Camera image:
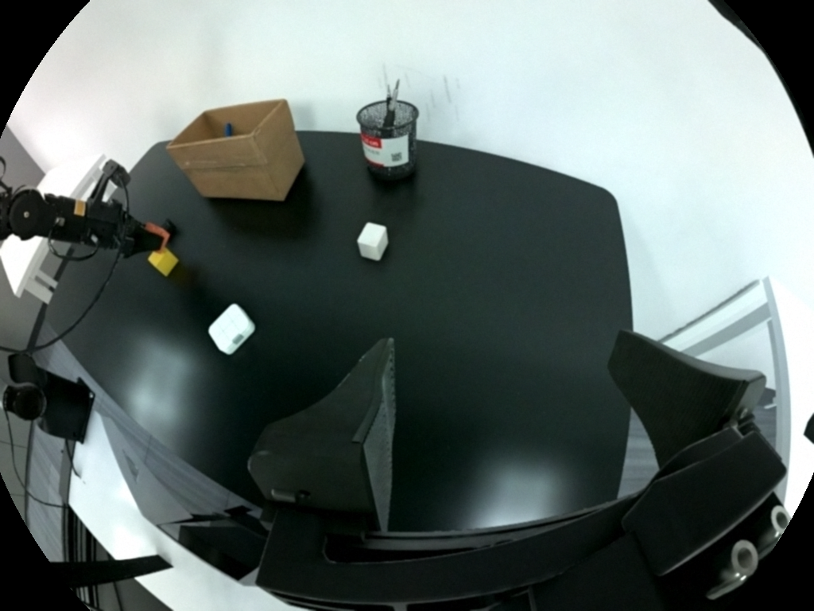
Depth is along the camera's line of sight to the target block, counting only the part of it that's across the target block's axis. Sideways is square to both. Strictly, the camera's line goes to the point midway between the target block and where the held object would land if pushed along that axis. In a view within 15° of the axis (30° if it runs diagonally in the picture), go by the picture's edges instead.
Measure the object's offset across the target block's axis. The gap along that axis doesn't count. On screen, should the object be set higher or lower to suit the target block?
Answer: lower
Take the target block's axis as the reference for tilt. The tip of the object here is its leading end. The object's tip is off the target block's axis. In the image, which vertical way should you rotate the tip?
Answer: Down
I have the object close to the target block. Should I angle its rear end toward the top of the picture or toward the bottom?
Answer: Top
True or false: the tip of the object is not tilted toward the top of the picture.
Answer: False
